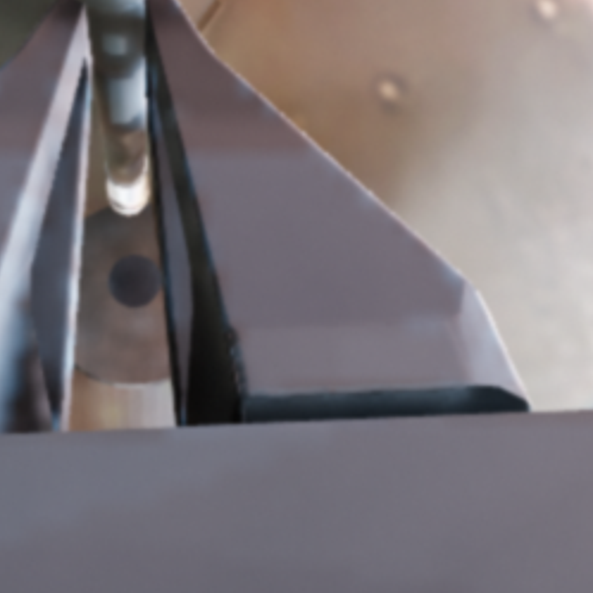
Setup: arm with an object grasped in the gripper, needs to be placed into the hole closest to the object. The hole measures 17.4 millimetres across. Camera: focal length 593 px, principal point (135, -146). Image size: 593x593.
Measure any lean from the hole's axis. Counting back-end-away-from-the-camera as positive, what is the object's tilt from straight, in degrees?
-29 degrees
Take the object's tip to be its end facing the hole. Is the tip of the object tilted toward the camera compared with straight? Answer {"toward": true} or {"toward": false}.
{"toward": false}
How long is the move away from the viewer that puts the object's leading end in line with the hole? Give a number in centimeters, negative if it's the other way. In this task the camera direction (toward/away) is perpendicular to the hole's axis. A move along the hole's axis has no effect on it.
-0.72
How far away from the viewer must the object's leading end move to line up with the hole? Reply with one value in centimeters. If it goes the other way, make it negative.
-0.72
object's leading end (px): (128, 193)
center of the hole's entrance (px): (134, 280)
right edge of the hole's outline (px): (161, 277)
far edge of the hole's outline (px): (133, 254)
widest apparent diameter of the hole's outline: 54 px
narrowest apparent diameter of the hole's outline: 52 px
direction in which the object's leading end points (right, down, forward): [0.01, 0.69, 0.73]
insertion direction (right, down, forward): [0.03, 0.95, 0.31]
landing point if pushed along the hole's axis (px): (131, 259)
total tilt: 29 degrees
